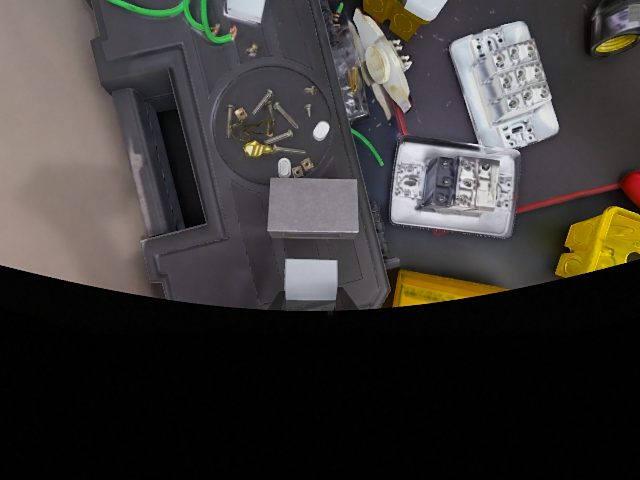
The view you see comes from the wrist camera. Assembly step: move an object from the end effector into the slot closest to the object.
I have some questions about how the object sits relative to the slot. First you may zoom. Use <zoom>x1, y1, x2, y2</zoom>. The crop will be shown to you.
<zoom>250, 210, 370, 330</zoom>
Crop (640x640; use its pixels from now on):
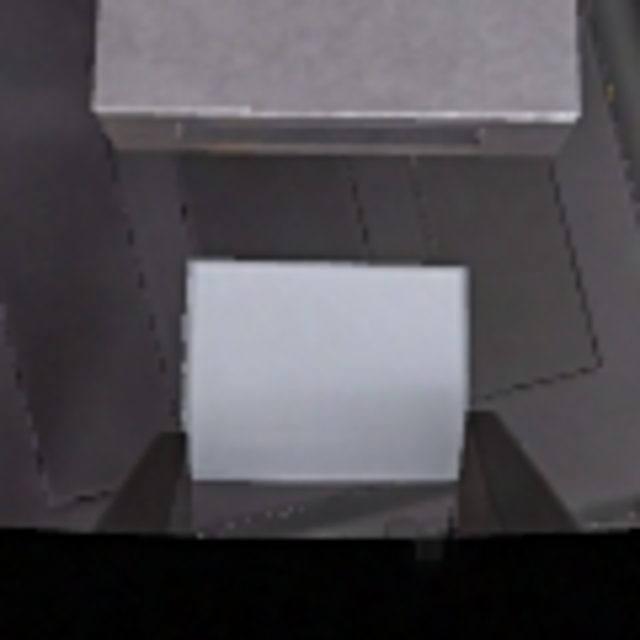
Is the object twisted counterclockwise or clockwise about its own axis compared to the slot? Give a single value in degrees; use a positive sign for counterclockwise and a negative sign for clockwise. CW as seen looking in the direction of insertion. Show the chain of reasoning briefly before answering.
Across its leading end, its midline runs from [188, 261] to [463, 269]
Matched to the slot, that would run from [188, 265] to [466, 266]
So it's rolled about 8° clockwise
Answer: -8
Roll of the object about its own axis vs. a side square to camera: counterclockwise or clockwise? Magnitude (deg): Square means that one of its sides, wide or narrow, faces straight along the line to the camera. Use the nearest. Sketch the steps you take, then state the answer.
Across its leading end, its midline runs from [188, 261] to [463, 269]
Square to the camera, that would run from [188, 265] to [466, 266]
So it's rolled about 7° clockwise
Answer: 7 deg clockwise
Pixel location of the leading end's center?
[328, 265]
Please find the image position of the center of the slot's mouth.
[330, 135]
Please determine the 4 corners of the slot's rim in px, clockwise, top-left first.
[175, 124], [484, 129], [477, 146], [181, 142]
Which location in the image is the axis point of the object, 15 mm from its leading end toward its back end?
[327, 419]
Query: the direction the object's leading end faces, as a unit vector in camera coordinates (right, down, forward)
[0.00, -0.96, 0.26]
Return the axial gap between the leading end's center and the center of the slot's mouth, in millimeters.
14.7
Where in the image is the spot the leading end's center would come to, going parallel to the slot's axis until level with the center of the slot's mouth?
[330, 123]
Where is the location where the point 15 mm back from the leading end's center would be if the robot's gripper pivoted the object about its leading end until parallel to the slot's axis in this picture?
[325, 419]
